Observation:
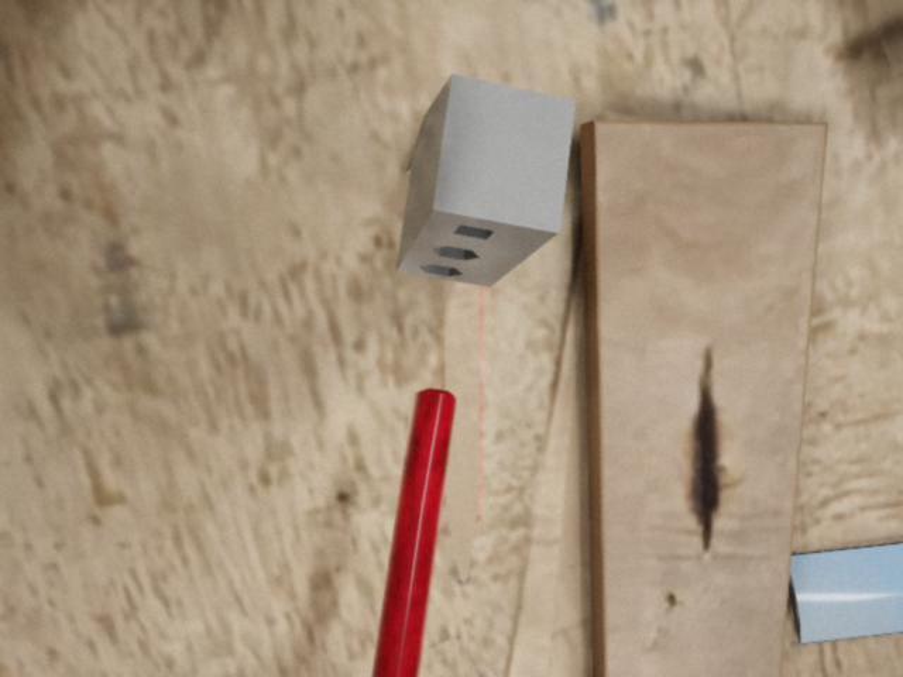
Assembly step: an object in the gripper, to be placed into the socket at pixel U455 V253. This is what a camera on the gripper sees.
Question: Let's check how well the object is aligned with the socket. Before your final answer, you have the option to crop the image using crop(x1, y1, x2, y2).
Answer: crop(200, 190, 590, 580)
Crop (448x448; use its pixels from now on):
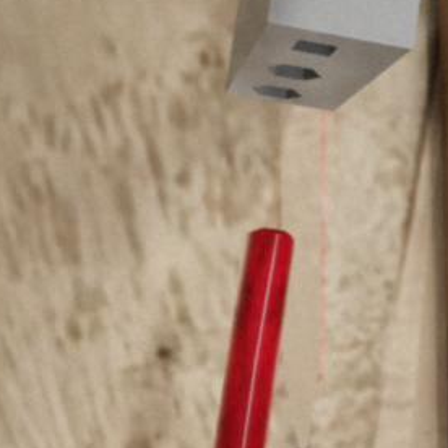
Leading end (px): [271, 231]
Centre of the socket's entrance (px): [293, 72]
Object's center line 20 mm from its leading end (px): [255, 335]
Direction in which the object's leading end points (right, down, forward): [0.14, -0.96, 0.24]
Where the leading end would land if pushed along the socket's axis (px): [294, 60]
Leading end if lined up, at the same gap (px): [271, 235]

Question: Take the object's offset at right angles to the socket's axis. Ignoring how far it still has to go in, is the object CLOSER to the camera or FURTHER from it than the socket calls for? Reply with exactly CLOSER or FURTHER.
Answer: CLOSER

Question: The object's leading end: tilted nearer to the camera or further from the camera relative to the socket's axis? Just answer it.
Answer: Further

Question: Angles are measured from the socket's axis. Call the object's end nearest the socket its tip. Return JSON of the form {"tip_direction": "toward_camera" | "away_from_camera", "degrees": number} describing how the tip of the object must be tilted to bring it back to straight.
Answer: {"tip_direction": "toward_camera", "degrees": 6}
